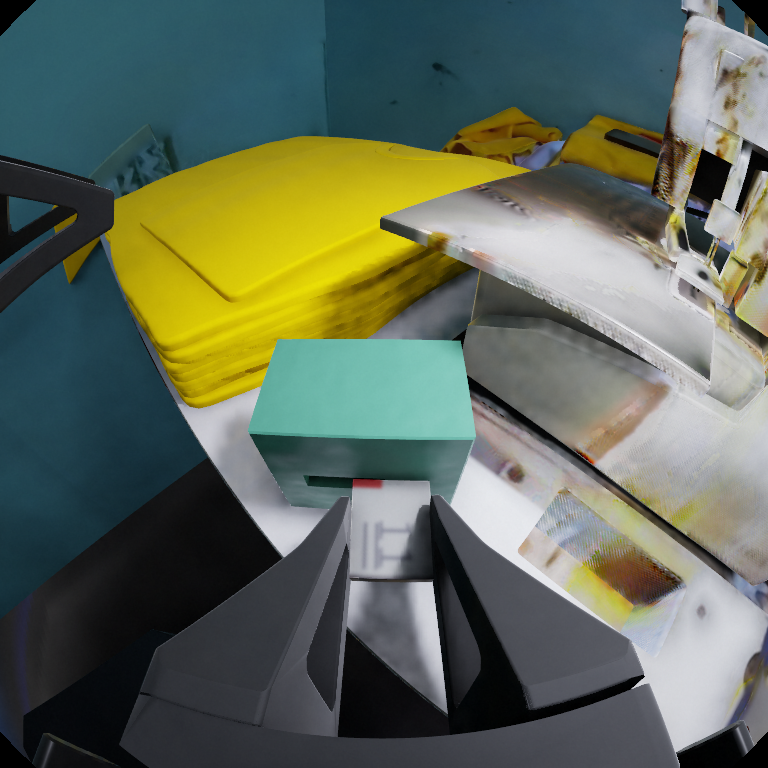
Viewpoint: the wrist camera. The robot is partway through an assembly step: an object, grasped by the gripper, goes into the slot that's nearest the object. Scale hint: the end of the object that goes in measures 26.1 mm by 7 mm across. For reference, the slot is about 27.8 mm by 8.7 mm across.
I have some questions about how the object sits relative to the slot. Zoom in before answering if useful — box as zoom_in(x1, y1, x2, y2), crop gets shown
zoom_in(230, 400, 500, 670)
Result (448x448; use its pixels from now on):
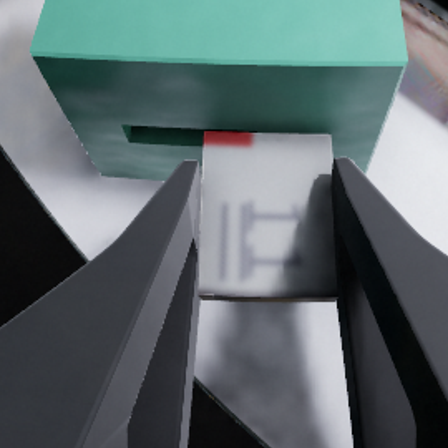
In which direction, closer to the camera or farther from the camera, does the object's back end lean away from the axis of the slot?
Farther
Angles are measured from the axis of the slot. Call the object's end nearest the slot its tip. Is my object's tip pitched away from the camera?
No.
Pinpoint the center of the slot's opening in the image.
[190, 137]
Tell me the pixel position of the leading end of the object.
[267, 138]
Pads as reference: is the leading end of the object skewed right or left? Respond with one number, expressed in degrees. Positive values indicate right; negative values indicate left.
2
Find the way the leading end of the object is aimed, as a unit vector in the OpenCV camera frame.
[0.03, -0.78, 0.62]
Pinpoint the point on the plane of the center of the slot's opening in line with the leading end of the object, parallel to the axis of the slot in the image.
[267, 136]
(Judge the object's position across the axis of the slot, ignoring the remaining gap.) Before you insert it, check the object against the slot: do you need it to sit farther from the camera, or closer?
Farther
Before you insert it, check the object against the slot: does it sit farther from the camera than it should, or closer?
Closer
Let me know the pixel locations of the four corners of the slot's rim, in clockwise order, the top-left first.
[120, 124], [257, 130], [257, 148], [128, 142]
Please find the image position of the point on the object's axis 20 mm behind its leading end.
[264, 234]
